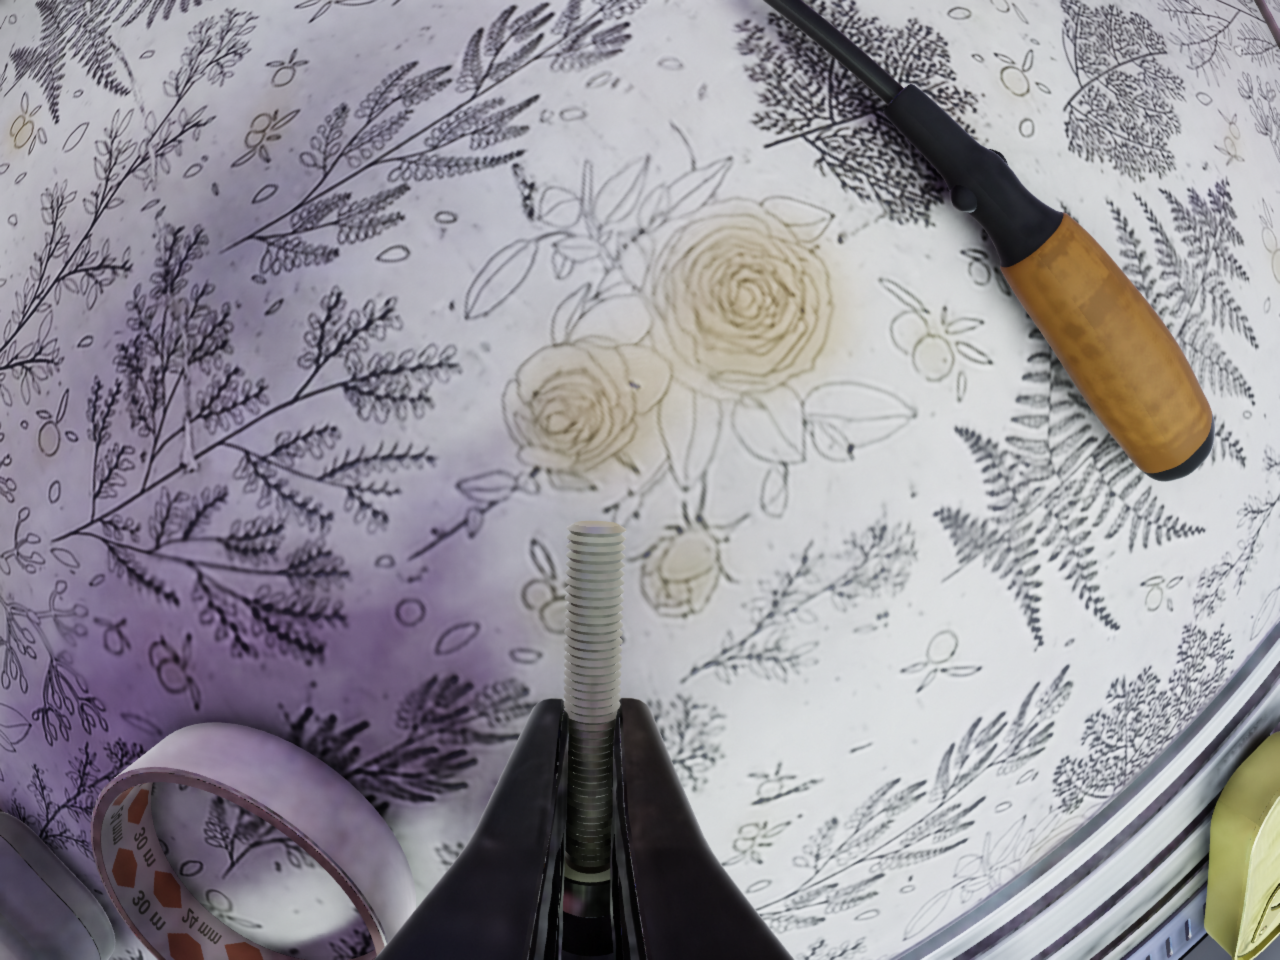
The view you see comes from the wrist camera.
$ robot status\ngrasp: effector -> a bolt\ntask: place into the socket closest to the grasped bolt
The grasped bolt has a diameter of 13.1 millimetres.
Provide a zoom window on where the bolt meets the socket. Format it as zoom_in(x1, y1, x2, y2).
zoom_in(360, 490, 830, 960)
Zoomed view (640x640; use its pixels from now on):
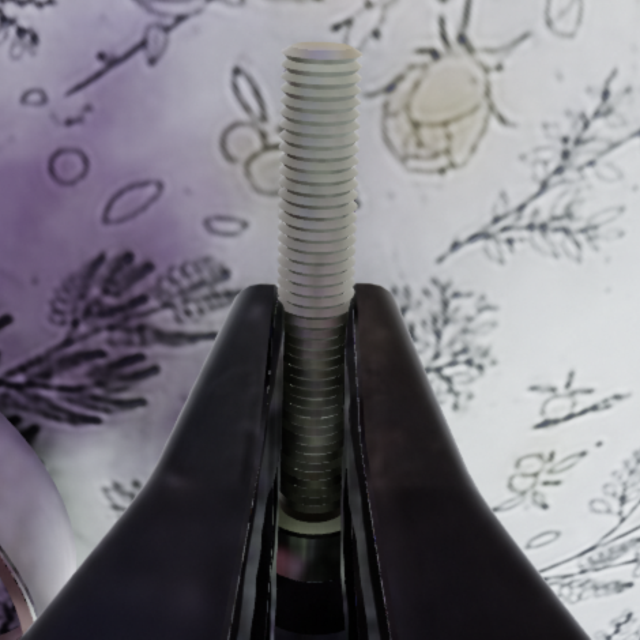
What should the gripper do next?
It's lined up and straight, so slide it straight in.
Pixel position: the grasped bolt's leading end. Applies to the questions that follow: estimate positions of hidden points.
[312, 552]
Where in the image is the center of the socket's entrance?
[313, 592]
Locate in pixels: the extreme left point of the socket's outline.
[250, 590]
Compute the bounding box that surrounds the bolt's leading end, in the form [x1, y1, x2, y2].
[258, 520, 367, 586]
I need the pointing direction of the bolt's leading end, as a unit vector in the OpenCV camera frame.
[-0.04, 1.00, 0.08]
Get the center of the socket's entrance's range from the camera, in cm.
12.2 cm
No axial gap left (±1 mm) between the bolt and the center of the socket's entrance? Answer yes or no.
no
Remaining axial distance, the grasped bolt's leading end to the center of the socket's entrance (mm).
6.9 mm
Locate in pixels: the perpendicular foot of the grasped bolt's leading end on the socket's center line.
[313, 553]
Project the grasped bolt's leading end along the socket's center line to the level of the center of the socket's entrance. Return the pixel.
[312, 590]
